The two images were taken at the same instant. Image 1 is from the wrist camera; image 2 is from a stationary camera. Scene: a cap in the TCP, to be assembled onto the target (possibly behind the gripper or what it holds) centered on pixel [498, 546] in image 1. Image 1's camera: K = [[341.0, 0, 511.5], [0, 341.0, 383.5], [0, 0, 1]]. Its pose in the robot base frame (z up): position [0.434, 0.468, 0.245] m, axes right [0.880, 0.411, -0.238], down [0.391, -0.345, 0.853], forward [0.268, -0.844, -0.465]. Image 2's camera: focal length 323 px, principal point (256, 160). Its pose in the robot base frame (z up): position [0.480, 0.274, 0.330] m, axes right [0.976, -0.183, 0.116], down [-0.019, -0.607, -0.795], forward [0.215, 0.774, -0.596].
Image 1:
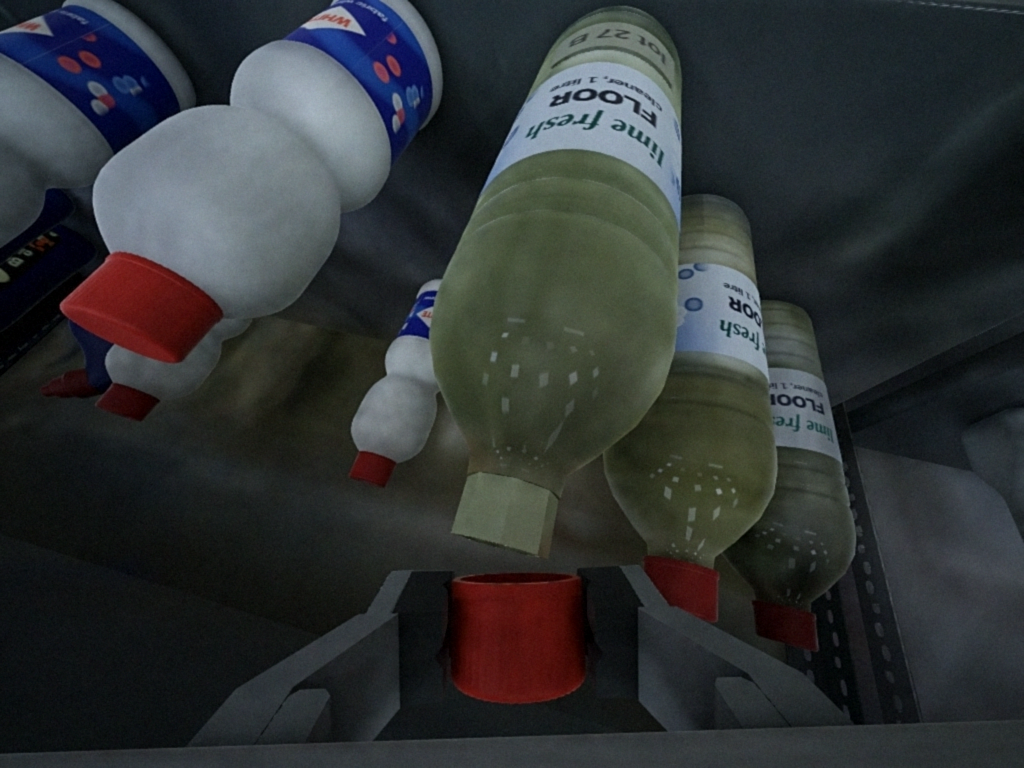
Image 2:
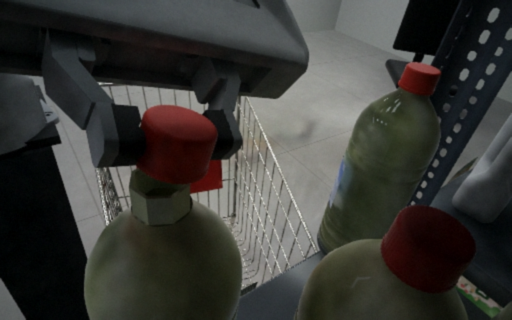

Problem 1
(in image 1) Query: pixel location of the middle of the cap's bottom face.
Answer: (516, 577)

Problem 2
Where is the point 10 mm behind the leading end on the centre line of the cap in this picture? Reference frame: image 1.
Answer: (517, 627)

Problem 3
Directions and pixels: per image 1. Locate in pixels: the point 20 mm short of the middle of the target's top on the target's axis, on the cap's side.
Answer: (475, 640)

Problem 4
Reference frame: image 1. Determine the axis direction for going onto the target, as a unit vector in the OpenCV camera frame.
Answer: [0.24, -0.85, 0.46]

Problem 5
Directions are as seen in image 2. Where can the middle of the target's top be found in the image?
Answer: (160, 178)

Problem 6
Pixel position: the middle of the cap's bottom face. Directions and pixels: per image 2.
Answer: (171, 160)

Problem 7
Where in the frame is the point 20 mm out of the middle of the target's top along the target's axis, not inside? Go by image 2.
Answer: (156, 137)

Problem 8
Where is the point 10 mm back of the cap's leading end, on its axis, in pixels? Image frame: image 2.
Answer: (177, 140)

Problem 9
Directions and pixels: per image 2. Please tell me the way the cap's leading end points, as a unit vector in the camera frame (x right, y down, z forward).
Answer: [-0.36, 0.80, 0.48]

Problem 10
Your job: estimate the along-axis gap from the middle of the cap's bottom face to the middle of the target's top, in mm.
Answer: 5.6 mm

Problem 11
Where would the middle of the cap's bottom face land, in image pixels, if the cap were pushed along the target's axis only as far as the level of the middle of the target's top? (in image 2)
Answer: (171, 171)

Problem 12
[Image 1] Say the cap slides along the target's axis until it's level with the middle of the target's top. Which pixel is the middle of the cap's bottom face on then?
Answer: (521, 552)

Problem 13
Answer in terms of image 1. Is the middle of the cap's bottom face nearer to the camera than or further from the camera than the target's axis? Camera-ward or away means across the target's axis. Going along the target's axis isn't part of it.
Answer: nearer

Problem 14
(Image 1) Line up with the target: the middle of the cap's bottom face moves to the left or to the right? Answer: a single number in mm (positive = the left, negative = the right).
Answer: 6.0

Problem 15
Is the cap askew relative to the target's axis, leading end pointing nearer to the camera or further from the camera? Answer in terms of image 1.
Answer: nearer

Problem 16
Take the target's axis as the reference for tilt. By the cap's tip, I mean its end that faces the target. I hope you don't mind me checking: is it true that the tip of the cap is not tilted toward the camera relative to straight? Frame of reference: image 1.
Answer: No

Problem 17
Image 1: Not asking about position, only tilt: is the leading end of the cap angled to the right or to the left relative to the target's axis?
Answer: left
